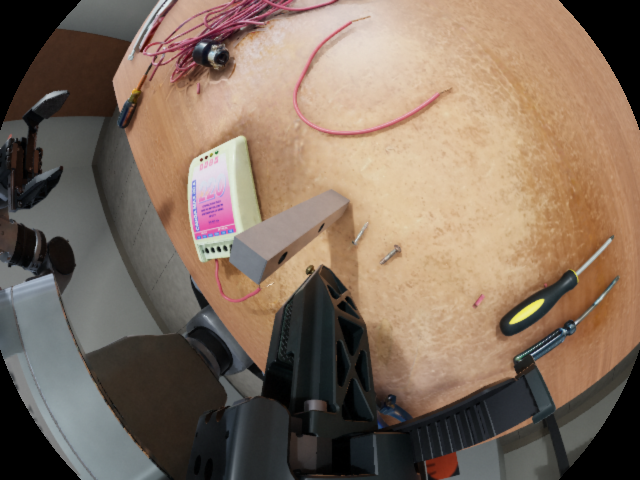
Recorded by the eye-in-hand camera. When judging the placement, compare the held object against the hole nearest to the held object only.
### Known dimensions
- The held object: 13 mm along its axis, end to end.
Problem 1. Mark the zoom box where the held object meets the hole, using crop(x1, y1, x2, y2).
crop(250, 190, 350, 290)
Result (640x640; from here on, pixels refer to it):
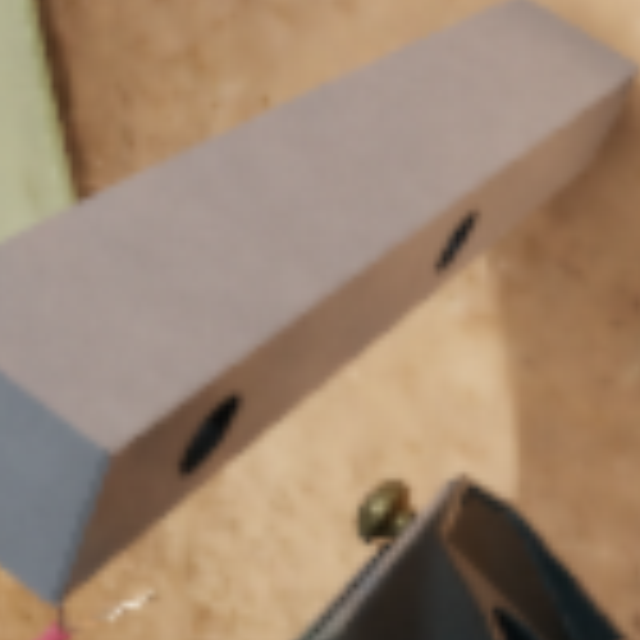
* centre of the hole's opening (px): (210,435)
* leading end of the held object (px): (366,499)
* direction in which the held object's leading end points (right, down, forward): [-0.80, -0.56, 0.20]
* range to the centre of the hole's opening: 11.4 cm
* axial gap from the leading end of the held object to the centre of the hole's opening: 11.7 mm
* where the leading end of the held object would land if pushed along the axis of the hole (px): (247,416)
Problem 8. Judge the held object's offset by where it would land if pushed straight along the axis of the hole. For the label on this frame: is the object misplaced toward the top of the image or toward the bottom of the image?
Top
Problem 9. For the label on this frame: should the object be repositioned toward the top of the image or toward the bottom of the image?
Bottom
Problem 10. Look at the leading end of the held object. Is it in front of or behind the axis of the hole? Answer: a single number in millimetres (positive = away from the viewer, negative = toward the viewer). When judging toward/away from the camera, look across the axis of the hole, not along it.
6.3
